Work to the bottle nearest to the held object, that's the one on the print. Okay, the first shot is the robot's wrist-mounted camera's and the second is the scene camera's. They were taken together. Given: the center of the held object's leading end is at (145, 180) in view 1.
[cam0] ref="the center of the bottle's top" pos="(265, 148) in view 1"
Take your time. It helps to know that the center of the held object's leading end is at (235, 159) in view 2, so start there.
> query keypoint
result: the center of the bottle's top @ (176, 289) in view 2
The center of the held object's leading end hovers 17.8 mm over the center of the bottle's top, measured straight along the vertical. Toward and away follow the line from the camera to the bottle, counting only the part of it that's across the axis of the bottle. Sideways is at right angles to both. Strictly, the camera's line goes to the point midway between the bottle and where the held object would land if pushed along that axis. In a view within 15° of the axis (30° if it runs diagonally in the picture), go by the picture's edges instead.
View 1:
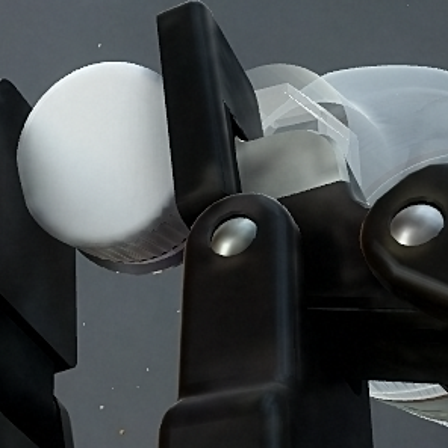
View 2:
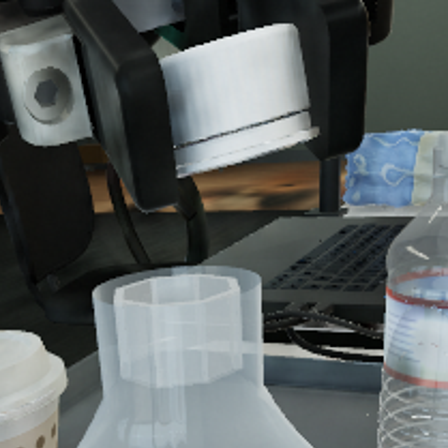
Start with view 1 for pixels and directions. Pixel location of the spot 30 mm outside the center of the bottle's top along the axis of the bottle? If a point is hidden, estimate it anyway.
(167, 80)
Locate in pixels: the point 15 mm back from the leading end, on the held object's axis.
(103, 154)
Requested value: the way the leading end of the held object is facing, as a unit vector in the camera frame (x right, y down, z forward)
[0.39, 0.25, 0.89]
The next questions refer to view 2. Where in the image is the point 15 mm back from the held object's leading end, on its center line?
(215, 58)
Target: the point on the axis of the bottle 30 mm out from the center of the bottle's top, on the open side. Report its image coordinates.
(162, 84)
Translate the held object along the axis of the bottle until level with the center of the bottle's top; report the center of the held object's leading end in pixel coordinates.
(238, 271)
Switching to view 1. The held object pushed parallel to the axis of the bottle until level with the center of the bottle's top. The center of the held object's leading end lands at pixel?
(204, 213)
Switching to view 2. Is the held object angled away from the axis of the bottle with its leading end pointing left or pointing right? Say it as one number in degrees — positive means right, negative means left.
10
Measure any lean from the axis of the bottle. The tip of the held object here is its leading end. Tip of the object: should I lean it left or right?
Left.
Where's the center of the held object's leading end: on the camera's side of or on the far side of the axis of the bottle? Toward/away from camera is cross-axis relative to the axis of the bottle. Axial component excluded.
Far side
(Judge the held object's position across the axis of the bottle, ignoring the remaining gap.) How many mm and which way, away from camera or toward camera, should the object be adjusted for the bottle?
9.0 mm toward the camera.
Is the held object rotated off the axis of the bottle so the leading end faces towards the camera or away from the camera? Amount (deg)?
Towards, 4°
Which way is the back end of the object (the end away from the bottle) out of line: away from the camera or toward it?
Away from the camera
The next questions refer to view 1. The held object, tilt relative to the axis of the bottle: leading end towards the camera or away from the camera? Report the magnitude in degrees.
Away, 10°
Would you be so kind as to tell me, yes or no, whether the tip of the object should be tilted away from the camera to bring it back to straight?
No
